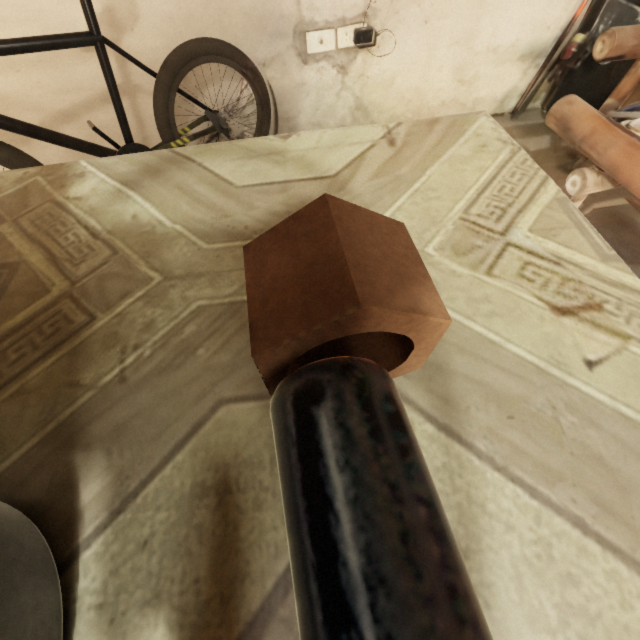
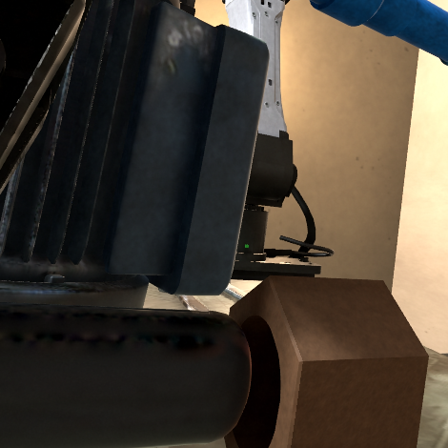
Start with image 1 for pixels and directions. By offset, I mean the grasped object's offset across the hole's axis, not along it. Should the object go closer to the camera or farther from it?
Farther
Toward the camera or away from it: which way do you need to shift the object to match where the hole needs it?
Away
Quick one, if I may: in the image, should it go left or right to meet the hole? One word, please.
right
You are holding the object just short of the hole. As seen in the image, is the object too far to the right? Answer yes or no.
No
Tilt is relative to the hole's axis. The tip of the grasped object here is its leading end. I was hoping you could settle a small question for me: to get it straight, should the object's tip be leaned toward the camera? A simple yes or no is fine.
Yes
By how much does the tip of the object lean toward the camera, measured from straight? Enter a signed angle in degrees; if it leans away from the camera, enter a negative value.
-2°
